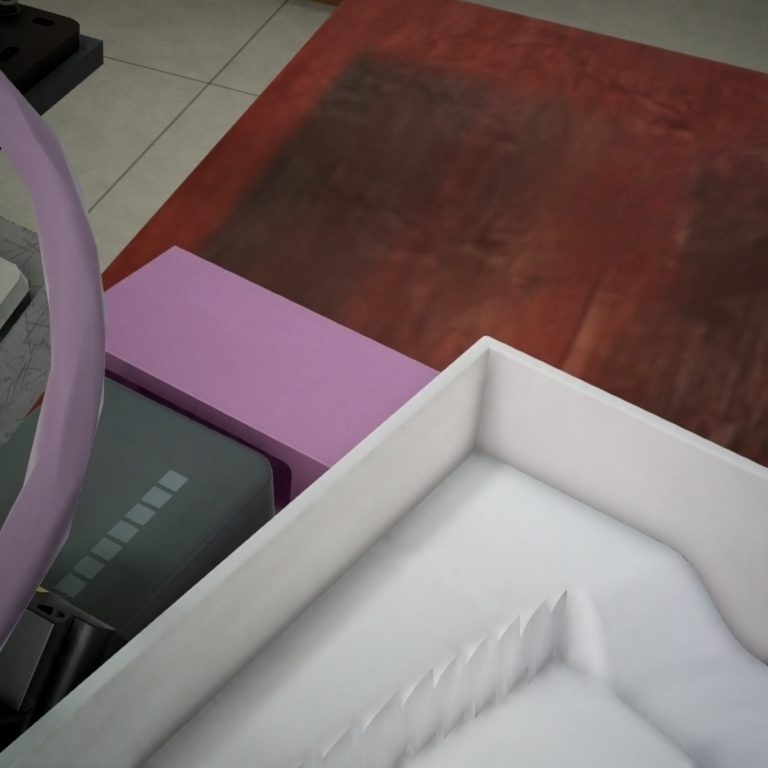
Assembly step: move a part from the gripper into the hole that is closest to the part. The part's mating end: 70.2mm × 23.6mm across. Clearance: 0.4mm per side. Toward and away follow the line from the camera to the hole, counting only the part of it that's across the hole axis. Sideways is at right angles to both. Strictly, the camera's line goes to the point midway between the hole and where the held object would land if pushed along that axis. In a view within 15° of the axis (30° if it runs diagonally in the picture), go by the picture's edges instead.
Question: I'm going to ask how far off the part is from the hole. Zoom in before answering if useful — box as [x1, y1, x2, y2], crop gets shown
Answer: [20, 210, 380, 570]
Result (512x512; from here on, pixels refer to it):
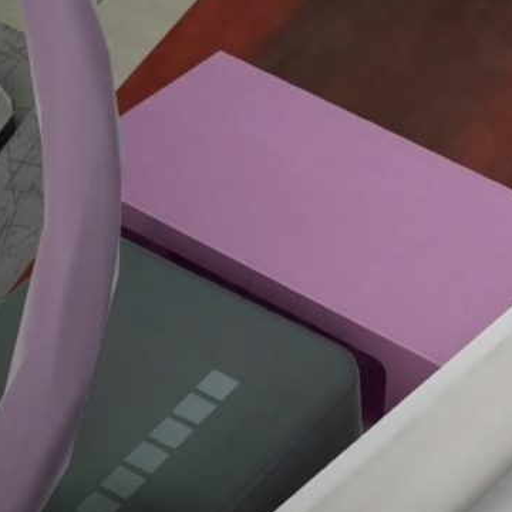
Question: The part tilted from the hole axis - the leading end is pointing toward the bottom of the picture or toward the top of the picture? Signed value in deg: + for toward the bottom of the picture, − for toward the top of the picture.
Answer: -4.7
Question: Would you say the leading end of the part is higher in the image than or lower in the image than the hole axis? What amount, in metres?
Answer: higher, 0.0018 m
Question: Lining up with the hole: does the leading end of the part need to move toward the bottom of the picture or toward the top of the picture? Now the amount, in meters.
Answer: down, 0.0018 m
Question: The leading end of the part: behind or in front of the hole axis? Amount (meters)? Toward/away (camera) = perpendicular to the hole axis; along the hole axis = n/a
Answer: in front, 0.0026 m
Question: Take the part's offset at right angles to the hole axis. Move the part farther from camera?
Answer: Yes
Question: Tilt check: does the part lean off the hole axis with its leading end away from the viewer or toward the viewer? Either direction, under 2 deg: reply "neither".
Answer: toward
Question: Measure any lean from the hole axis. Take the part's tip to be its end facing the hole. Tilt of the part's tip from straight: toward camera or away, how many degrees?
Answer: Toward, 5.1°
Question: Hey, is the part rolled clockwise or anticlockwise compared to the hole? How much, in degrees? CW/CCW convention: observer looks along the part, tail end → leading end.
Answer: anticlockwise, 1.2 deg
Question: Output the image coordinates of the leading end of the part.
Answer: [234, 326]
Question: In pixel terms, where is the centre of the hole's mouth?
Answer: [239, 334]
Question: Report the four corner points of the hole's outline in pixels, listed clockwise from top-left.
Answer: [102, 213], [387, 363], [380, 457], [104, 306]
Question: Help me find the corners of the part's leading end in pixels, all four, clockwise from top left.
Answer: [106, 224], [360, 349], [364, 429], [119, 305]
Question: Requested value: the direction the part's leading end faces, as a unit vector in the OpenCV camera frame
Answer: [0.55, -0.57, 0.61]
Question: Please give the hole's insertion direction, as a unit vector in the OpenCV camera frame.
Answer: [0.55, -0.48, 0.68]
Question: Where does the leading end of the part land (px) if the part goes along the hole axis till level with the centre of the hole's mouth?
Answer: [240, 321]
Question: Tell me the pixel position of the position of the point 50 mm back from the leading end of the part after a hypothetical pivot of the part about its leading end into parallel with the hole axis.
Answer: [61, 462]
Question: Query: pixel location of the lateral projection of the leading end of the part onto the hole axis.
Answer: [234, 338]
